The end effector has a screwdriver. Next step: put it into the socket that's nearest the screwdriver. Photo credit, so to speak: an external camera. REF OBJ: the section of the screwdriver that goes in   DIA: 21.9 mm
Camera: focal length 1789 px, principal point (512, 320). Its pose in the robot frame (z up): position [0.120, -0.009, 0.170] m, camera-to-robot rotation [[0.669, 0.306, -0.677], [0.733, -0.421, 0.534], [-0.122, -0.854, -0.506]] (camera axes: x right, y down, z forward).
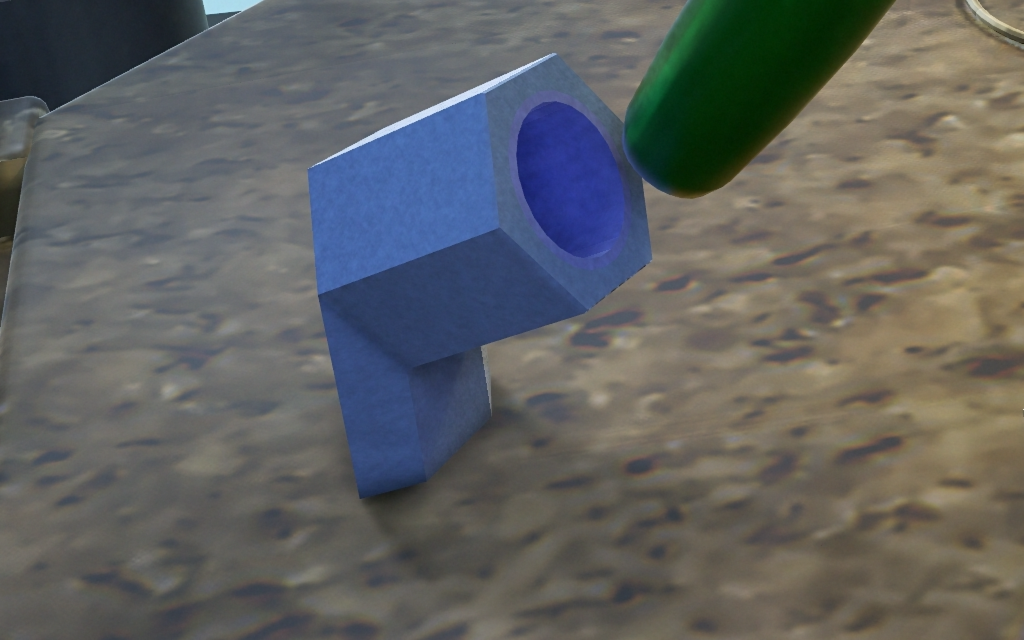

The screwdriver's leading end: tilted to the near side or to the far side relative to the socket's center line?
Far side

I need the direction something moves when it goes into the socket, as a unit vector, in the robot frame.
[-0.85, -0.29, -0.44]

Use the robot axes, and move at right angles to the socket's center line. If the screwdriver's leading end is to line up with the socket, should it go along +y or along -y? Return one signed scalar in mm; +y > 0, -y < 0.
-12.3

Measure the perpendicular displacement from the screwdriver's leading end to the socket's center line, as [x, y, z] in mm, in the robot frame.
[1.4, -12.3, 5.5]

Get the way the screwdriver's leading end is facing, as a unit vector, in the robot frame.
[-0.57, -0.19, -0.80]

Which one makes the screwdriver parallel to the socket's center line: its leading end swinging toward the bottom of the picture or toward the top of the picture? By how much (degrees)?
Up, 26°

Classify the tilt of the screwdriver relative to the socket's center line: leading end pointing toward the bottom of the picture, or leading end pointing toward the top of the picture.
Down

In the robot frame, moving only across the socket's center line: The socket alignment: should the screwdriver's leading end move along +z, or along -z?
+z

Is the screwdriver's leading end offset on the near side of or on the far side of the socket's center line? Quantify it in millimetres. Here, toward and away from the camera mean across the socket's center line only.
Far side, 13.3 mm

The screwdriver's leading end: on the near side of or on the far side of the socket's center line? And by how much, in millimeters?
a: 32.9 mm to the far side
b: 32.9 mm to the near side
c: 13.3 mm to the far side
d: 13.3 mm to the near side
c

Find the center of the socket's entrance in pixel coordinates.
(572, 179)

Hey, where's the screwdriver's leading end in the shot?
(663, 165)

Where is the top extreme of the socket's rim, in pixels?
(543, 102)

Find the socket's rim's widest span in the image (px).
165 px

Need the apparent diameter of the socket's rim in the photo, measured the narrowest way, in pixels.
98 px

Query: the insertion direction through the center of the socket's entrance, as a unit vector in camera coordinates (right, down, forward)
[-0.73, 0.24, 0.64]

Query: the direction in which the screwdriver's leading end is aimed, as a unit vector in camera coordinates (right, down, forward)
[-0.43, 0.59, 0.69]

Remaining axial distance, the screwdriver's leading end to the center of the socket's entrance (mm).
7.1 mm

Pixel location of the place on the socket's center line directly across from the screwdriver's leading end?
(609, 165)

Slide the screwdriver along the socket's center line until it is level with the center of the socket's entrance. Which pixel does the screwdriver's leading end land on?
(626, 178)
